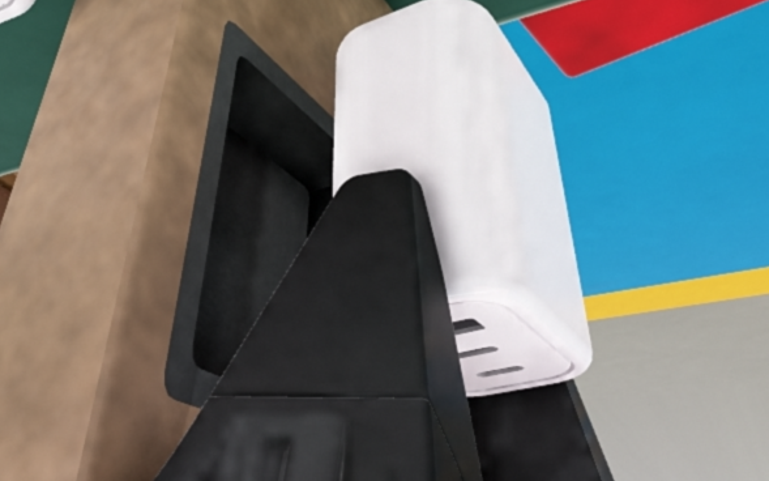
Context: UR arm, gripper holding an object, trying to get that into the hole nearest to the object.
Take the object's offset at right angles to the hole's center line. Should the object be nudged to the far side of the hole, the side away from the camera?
No
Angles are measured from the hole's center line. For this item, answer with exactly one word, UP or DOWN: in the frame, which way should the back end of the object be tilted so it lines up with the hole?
DOWN
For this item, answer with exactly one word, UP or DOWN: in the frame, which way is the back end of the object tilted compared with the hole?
UP
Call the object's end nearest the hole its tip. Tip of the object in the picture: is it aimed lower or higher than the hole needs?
lower
